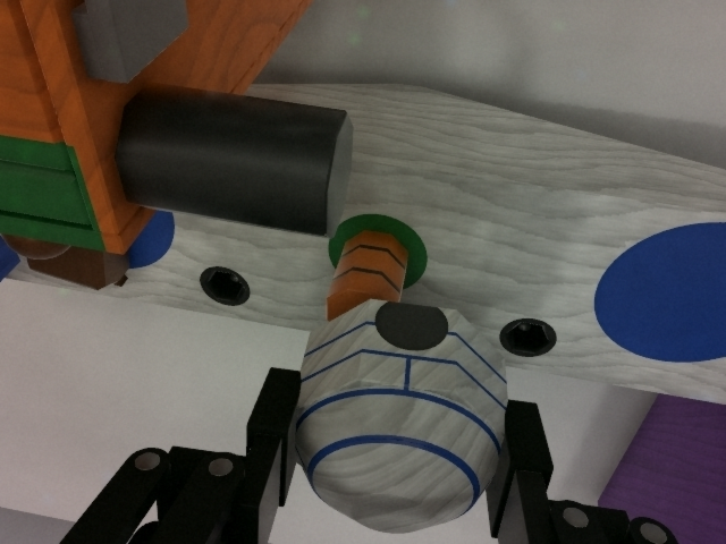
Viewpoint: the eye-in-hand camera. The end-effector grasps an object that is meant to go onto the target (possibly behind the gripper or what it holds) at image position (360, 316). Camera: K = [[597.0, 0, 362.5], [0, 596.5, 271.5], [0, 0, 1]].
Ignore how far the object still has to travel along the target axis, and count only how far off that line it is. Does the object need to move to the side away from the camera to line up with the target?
No
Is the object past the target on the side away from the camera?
Yes
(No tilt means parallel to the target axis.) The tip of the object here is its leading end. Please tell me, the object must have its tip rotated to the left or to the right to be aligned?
To the right.
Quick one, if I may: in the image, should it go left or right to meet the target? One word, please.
left
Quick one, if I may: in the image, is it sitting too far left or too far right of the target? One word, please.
right
